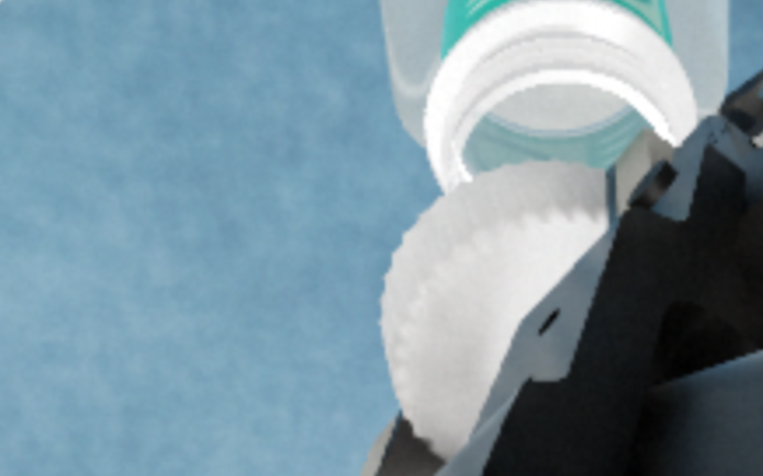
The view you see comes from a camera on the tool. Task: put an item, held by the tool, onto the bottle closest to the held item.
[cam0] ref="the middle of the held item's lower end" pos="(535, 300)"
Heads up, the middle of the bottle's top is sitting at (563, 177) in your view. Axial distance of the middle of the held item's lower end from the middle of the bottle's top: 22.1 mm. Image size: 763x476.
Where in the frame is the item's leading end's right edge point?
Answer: (685, 282)
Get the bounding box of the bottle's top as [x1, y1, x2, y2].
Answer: [446, 69, 679, 278]
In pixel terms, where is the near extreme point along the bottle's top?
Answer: (560, 69)
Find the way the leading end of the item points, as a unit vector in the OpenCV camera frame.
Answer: [-0.19, -0.41, 0.89]
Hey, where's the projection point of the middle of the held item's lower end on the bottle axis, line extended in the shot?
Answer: (566, 264)
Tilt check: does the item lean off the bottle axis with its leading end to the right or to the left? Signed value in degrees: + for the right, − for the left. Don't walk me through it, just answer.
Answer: -10.7
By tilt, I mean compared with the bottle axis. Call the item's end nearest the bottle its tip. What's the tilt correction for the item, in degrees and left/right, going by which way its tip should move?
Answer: 10.7° right
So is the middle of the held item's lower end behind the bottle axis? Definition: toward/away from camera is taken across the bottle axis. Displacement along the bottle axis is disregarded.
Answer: yes
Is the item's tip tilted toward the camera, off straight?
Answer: No.
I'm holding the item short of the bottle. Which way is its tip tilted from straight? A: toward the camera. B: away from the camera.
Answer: B
